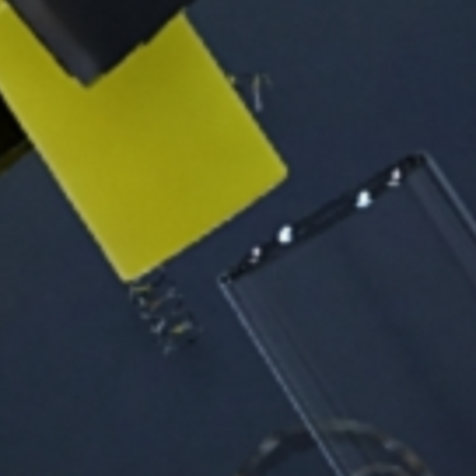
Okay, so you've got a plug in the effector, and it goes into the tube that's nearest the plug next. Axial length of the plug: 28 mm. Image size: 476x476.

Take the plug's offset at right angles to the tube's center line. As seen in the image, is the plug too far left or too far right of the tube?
Too far left
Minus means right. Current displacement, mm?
8.1 mm
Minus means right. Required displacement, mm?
-8.1 mm
